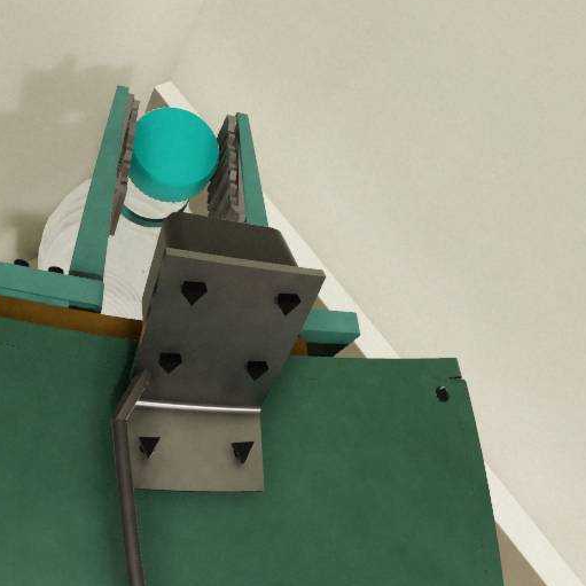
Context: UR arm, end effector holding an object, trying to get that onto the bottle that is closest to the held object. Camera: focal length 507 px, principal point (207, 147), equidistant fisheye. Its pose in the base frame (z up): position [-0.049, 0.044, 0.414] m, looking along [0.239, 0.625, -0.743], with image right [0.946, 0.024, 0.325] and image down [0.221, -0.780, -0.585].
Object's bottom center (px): (168, 160)
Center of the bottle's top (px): (159, 169)
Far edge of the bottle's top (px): (171, 142)
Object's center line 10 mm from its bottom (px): (174, 147)
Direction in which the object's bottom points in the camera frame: [-0.29, 0.48, 0.83]
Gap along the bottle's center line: 3.5 mm
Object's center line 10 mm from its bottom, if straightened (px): (176, 144)
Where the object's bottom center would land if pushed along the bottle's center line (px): (165, 166)
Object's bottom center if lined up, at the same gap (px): (161, 164)

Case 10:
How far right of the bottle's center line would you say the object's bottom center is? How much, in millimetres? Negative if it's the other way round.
1.6

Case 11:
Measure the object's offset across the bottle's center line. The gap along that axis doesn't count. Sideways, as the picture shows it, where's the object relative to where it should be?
Too far right

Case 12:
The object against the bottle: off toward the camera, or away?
away

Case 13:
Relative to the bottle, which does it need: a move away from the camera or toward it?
toward

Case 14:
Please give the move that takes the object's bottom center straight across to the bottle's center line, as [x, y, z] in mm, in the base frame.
[-2.2, -2.0, 0.0]

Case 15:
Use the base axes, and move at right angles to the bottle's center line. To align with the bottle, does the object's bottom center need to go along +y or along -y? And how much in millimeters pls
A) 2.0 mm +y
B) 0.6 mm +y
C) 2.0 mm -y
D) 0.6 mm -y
C

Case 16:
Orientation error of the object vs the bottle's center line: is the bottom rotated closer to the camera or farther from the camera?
Farther

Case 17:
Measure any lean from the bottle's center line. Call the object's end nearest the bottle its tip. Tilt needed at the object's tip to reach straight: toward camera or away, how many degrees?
Toward, 8°

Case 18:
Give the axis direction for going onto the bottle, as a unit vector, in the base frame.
[0.00, 0.00, -1.00]

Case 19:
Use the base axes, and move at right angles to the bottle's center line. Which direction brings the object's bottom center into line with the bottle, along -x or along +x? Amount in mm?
-x, 2.2 mm

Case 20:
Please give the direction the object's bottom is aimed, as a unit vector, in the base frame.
[0.03, 0.14, -0.99]
